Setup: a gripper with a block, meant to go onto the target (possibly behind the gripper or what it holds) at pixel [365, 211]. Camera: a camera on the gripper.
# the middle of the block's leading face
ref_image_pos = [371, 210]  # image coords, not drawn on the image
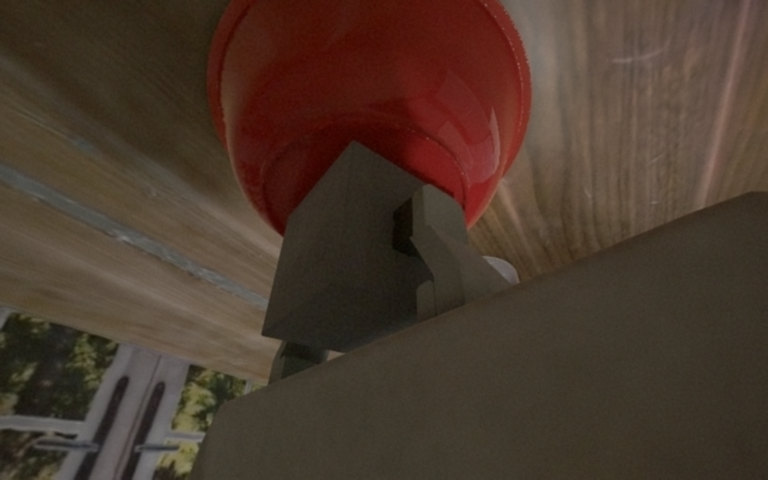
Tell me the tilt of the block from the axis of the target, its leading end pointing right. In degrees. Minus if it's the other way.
-1
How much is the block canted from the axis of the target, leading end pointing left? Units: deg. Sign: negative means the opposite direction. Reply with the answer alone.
+1
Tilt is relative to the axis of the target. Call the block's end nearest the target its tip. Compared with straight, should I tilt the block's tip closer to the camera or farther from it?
Farther from the camera.
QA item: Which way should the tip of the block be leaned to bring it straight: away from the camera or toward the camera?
The tip should be leaned 3° away from the camera.
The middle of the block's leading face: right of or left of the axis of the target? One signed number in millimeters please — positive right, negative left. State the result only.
+3
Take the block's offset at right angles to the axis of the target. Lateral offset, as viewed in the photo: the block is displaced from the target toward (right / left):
Right
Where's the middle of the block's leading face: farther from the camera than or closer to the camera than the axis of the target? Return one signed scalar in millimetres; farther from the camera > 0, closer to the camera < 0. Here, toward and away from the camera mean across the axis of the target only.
-3
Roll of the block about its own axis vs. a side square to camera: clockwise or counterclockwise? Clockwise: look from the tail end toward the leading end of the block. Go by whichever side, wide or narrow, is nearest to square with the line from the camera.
Clockwise
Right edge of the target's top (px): [442, 216]
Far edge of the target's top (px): [362, 256]
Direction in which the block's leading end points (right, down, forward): [0.01, -0.82, 0.57]
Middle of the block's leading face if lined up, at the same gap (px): [364, 215]
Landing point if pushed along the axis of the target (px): [371, 206]
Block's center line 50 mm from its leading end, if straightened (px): [365, 319]
